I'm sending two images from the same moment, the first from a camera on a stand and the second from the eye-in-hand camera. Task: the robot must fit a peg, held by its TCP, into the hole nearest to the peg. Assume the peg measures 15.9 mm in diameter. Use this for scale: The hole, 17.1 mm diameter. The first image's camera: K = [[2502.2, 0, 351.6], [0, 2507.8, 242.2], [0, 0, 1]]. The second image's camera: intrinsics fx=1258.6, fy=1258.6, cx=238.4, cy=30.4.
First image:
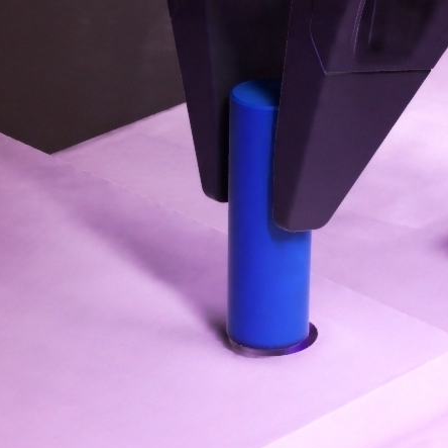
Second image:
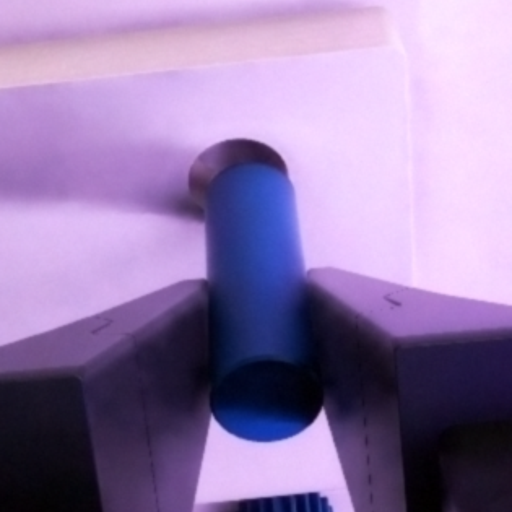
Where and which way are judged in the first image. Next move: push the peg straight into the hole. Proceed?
Not yet. Swing the peg's rear end 3 degrees left and 2 degrees toward the camera, pivoting on its leading end. Move the peg 1.0 mm right and 3.2 mm away from the camera. Then guide it straight in.
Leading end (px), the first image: (267, 333)
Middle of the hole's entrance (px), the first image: (272, 334)
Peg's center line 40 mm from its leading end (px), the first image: (271, 140)
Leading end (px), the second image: (250, 199)
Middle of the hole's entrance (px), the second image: (238, 180)
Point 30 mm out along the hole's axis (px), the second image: (246, 299)
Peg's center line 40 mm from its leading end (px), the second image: (263, 355)
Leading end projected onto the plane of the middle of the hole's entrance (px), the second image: (249, 192)
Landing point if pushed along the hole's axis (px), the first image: (267, 342)
